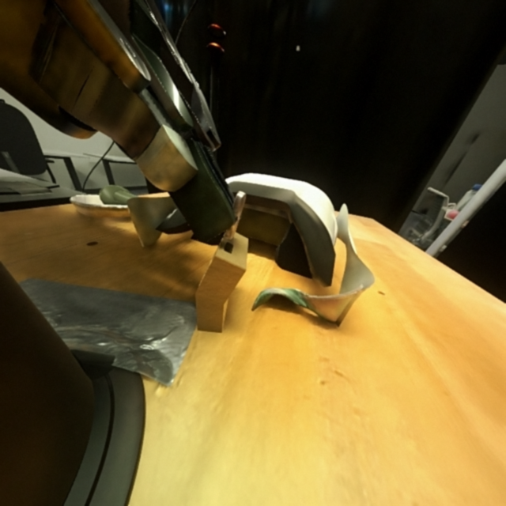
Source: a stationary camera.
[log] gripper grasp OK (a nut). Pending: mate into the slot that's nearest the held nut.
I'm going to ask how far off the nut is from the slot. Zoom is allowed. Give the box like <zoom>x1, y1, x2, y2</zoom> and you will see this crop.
<zoom>190, 180, 290, 280</zoom>
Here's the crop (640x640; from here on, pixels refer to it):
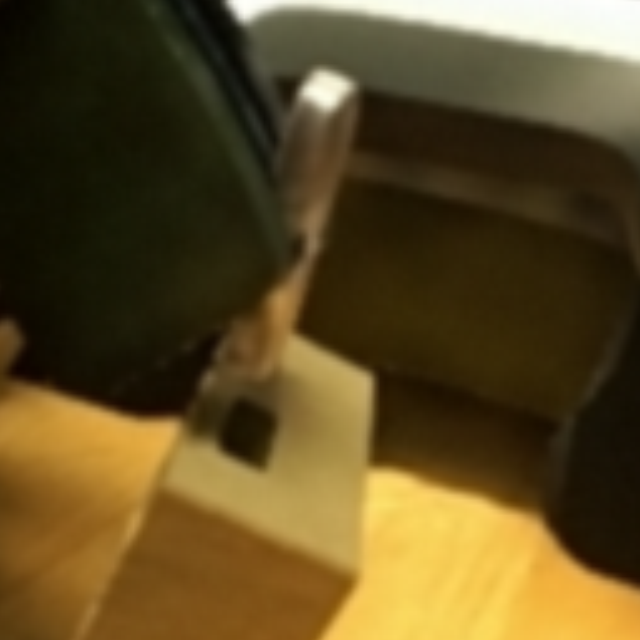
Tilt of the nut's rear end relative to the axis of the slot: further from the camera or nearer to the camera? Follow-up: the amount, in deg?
1° further
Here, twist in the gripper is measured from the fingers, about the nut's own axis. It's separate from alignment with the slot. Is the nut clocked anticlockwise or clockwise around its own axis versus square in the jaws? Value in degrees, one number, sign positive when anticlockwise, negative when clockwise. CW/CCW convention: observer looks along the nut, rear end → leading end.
-1
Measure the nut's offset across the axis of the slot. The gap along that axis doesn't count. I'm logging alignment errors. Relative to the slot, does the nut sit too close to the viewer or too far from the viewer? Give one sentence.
It sits too far from the viewer.
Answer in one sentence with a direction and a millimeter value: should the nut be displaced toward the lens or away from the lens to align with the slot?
It should be displaced 3 mm toward the lens.
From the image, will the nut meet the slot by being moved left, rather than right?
No
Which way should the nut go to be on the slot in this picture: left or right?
right
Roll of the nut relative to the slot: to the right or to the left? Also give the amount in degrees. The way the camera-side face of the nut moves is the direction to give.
10° left
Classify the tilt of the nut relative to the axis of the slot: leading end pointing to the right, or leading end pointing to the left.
right
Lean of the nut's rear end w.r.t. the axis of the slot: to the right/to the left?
left
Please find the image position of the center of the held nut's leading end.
[250, 370]
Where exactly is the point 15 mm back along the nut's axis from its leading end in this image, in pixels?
[301, 196]
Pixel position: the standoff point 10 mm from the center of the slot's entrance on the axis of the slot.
[304, 331]
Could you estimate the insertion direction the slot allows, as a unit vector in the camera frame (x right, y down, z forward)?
[-0.50, 0.77, 0.40]
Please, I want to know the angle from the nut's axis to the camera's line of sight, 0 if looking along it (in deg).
69
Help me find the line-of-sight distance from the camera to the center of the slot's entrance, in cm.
8.1 cm
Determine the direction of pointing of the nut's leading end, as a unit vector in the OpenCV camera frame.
[-0.33, 0.85, 0.41]
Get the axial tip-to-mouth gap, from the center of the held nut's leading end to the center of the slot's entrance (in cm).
0.4
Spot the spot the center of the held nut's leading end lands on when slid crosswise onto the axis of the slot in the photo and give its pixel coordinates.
[268, 398]
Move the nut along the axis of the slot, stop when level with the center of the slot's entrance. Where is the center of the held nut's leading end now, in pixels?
[232, 404]
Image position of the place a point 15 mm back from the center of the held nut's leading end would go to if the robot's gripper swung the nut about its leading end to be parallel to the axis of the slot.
[334, 213]
